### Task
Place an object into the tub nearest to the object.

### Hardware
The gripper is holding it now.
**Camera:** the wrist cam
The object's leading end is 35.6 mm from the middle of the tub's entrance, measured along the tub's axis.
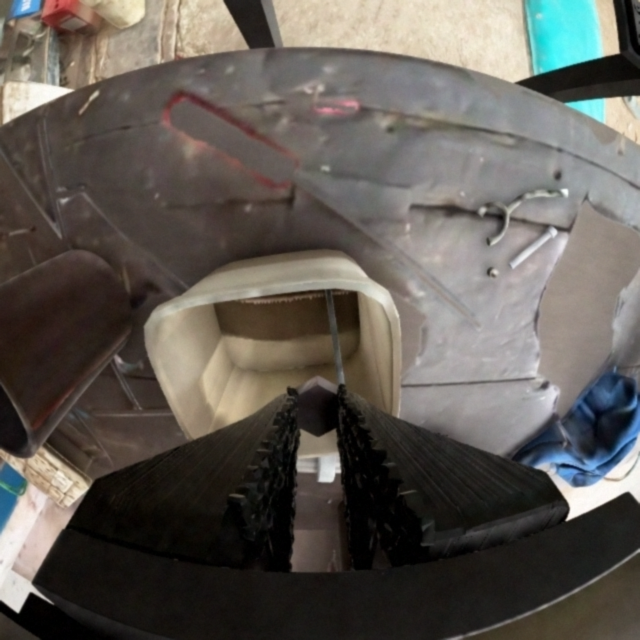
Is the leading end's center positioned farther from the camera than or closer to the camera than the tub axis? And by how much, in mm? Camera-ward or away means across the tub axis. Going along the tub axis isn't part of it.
26 mm closer

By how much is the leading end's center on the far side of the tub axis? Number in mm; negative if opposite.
-26

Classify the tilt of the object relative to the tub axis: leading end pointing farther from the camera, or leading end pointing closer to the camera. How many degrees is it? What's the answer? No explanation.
18° farther

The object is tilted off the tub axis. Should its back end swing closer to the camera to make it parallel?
no

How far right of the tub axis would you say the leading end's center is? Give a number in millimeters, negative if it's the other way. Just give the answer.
+17

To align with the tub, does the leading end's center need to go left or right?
left
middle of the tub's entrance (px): [275, 390]
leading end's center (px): [317, 400]
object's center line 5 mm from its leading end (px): [317, 406]
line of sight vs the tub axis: 39°
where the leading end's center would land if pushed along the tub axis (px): [316, 346]
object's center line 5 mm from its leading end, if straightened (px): [317, 410]
